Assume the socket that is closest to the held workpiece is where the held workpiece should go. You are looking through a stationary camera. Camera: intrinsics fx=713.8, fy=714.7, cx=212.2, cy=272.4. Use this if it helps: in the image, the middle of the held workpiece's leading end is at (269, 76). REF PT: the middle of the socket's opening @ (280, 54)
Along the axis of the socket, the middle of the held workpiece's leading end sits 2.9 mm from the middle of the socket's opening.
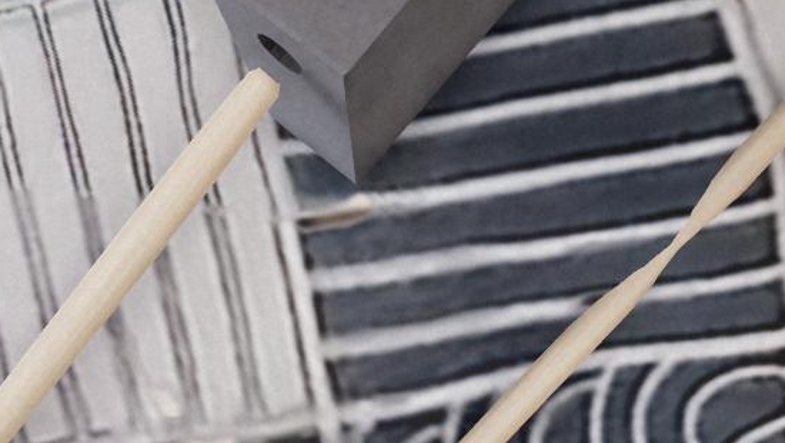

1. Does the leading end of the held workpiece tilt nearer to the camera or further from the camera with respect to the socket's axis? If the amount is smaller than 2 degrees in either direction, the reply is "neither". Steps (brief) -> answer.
If it were straight, the held workpiece would be seen about 80° from end-on
It's seen about 92° from end-on
Its back end leans 92 - 80 = 12° further from the camera, so its leading end points nearer to the camera
Answer: Nearer

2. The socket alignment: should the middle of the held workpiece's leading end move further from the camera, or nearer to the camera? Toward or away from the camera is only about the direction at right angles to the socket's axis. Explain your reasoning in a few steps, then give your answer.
Leading end at (269, 76), socket at (280, 54)
Gap along the axis ≈ 2.9 mm
Pushed straight in, it lands at (287, 55)
Its miss has a component of 4.3 px nearer to the camera
Scale that way ≈ 2.01 px/mm
Offset = 4.3 / 2.01 = 2.1 mm
Answer: Further

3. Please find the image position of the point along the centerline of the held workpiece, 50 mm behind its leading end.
(14, 401)

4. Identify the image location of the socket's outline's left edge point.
(257, 33)

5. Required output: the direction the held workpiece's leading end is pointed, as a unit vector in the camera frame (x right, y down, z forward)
[0.62, -0.74, -0.28]

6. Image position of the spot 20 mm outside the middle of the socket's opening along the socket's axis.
(162, 197)
